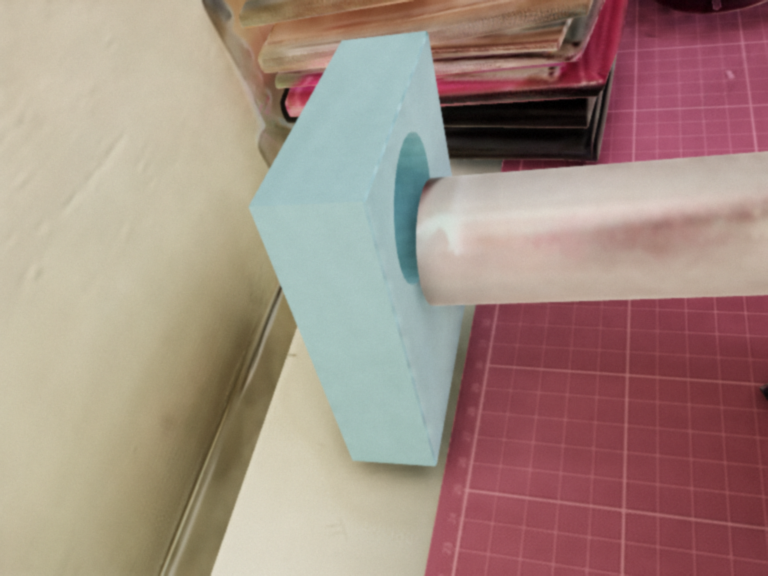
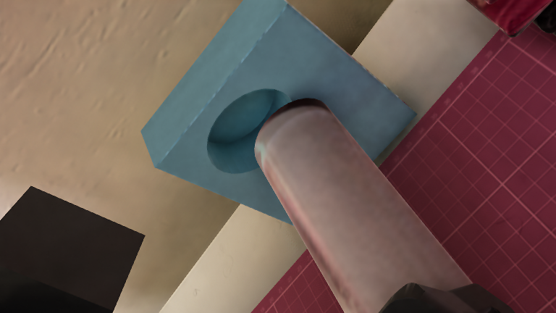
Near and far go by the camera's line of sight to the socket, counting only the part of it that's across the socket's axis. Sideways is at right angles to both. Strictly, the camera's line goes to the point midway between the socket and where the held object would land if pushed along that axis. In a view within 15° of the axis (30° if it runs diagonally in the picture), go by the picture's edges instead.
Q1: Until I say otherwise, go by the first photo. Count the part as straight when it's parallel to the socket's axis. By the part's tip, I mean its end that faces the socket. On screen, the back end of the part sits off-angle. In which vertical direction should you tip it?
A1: Down
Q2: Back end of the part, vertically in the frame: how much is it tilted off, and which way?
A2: 2°, up
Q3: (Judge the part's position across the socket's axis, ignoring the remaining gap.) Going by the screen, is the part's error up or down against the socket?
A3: The error is down on the screen.
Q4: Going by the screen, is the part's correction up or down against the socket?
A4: The correction is up on the screen.
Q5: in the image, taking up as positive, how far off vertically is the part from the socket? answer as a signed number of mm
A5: -10.4 mm
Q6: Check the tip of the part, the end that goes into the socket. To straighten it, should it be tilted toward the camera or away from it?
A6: Toward the camera
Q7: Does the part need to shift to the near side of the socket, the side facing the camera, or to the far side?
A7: near
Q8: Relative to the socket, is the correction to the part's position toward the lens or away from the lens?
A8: Toward the lens
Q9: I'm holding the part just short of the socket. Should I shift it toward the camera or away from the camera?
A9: I should shift it toward the camera.
